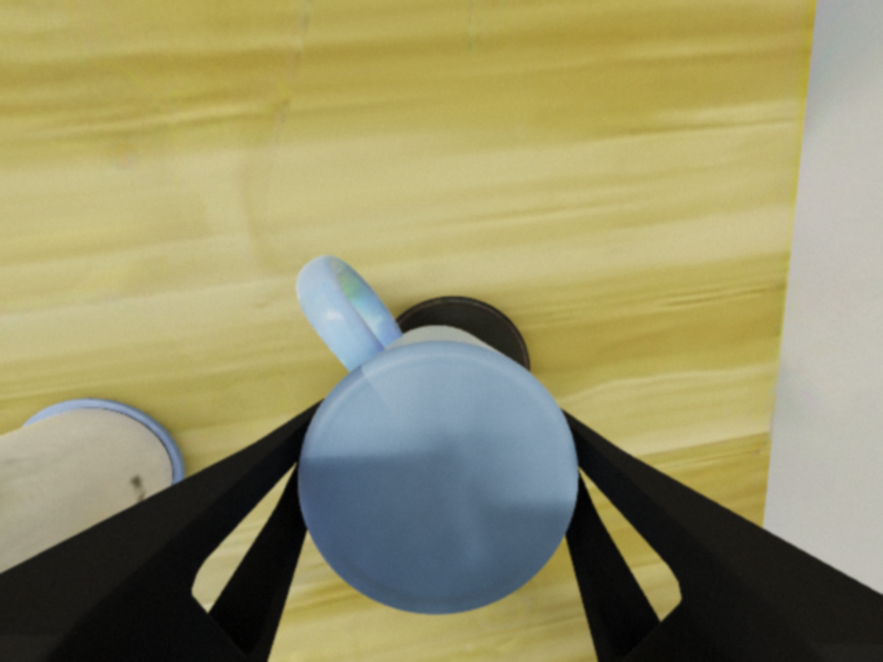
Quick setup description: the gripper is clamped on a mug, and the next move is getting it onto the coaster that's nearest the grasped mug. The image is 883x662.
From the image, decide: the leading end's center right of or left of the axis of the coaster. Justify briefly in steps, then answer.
Leading end at [436, 393], coaster at [452, 377]
Gap along the axis ≈ 26.4 mm
Pushed straight on, it lands at [433, 378]
Its miss has a component of 18.4 px left
Scale that way ≈ 1.47 px/mm
Offset = 18.4 / 1.47 = 12.5 mm
Final answer: left

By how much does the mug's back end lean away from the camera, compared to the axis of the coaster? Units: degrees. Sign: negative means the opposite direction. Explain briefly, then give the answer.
Leading end at [436, 393]
50 mm back along its center line: [437, 426]
If it were straight, that would be at [445, 440]
The difference has a component of 15.0 px toward the camera
At about 2.17 px/mm, that's 15.0 / 2.17 = 6.9 mm
Its back end leans asin(6.9 / 50) = 8° that way, so its leading end points away from the camera
Final answer: -8

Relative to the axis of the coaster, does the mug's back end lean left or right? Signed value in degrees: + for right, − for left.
-2
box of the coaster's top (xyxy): [370, 296, 530, 450]
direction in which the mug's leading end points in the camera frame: [-0.03, -0.06, 1.00]
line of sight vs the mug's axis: 16 degrees
